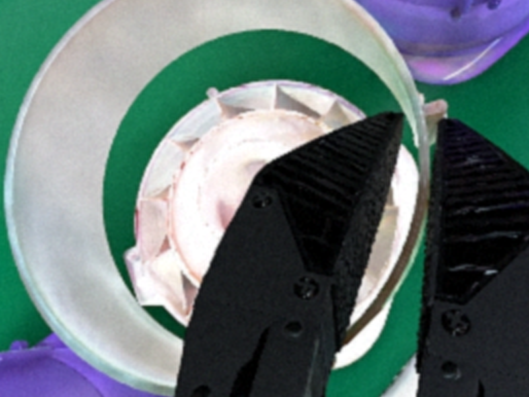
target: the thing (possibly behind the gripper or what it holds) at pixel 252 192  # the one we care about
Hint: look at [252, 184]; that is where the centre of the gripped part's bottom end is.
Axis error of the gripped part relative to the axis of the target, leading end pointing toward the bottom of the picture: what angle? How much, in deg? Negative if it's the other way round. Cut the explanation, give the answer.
-8

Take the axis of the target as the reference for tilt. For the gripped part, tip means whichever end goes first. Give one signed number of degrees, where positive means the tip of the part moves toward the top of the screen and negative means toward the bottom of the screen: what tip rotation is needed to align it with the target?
-8

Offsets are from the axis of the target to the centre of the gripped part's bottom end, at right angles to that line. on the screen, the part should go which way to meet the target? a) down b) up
b

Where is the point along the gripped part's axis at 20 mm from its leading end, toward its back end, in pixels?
[234, 176]

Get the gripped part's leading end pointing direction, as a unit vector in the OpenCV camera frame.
[0.18, 0.16, 0.97]

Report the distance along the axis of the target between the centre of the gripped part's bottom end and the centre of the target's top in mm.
21.8 mm

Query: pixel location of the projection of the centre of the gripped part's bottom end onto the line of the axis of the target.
[236, 178]

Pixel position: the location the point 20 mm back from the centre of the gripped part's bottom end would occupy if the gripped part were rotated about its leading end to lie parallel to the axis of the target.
[236, 168]

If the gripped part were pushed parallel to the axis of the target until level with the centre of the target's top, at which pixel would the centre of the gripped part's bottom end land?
[266, 198]
